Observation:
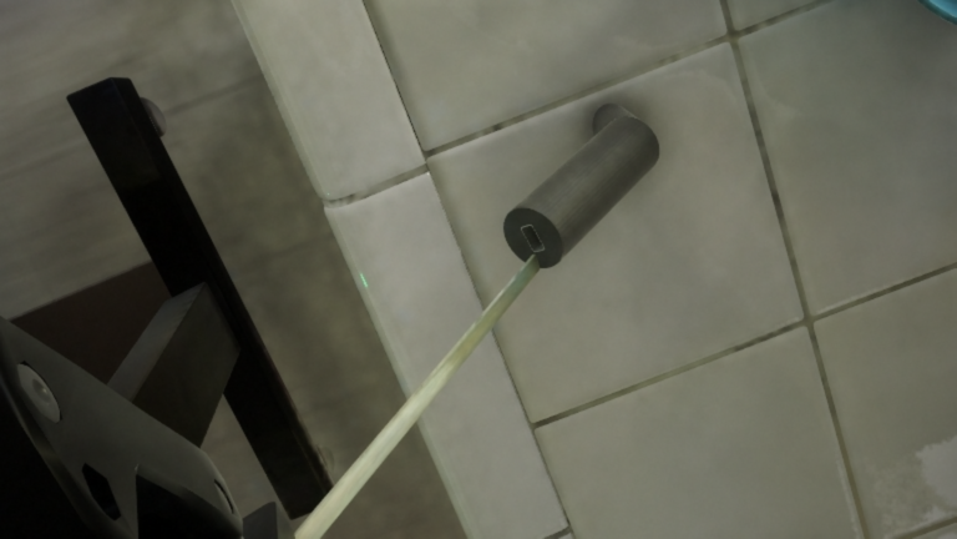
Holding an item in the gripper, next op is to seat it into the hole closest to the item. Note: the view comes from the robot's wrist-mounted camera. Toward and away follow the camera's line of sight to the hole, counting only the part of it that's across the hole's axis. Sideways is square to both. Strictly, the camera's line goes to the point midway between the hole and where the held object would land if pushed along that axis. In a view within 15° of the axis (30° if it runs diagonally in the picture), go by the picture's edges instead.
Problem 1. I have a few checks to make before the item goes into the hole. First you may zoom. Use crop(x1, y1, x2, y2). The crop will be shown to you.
crop(460, 190, 590, 320)
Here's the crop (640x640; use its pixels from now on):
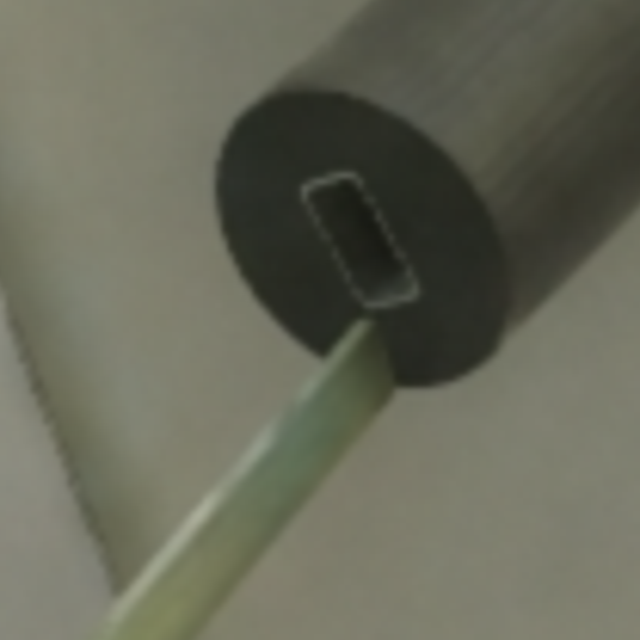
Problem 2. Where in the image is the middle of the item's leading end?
(377, 356)
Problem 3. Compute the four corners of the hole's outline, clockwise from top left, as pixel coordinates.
(301, 190), (354, 175), (418, 292), (365, 305)
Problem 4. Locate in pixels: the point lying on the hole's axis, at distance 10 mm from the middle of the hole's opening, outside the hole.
(265, 330)
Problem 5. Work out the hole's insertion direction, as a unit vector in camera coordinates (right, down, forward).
[0.56, -0.52, 0.65]
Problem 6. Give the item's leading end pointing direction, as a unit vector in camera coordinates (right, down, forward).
[0.41, -0.44, 0.80]
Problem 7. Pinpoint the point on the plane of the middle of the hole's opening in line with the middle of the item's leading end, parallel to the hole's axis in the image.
(389, 344)
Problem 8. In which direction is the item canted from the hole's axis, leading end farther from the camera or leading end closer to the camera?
farther
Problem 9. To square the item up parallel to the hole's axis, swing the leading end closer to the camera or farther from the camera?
closer
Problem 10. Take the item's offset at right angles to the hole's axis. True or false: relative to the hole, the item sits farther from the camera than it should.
True
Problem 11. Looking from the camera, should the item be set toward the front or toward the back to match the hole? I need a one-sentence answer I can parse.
It should be set toward the front.
